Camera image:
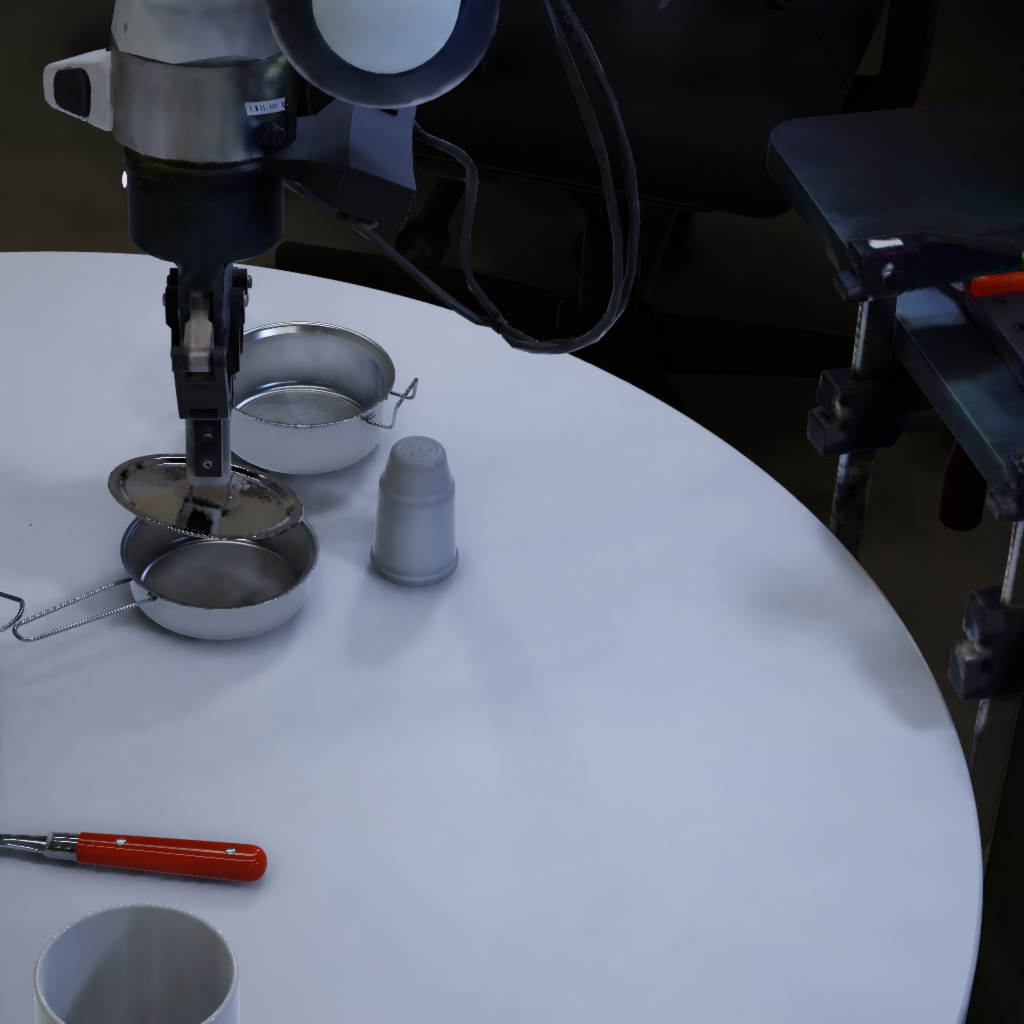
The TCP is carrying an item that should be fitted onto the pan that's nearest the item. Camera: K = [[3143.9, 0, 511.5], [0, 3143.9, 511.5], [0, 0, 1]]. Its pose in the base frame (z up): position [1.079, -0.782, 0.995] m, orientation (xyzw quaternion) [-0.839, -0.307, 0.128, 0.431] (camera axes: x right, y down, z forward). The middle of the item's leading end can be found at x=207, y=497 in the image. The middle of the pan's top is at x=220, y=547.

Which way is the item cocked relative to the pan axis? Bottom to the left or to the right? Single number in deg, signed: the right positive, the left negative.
-9

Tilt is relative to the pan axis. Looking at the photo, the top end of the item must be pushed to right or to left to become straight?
left

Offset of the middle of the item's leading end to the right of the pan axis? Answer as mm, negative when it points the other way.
-6

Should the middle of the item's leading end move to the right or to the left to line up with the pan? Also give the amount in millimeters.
6 mm right

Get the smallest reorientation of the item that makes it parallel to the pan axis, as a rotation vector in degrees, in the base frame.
[15, 1, 0]

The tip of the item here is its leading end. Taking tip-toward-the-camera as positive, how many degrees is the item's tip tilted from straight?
12 degrees

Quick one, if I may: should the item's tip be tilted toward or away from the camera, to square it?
Away

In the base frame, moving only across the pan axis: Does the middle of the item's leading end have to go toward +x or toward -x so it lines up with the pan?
+x

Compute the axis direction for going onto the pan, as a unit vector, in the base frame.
[0.00, 0.00, -1.00]

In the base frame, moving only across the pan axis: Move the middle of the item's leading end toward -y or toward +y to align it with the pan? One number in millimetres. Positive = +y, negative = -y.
-6

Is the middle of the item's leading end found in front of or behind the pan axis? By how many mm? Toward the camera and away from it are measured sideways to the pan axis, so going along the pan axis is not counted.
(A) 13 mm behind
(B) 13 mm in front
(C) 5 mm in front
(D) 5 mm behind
A

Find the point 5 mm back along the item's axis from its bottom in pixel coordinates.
x=209, y=488

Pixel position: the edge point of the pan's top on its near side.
x=220, y=610

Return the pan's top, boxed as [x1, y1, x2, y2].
[119, 489, 319, 609]

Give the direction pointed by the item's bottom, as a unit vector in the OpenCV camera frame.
[-0.19, 0.90, 0.39]

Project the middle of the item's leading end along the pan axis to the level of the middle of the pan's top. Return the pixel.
x=208, y=532

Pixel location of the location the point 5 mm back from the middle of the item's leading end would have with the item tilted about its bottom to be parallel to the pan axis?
x=207, y=489
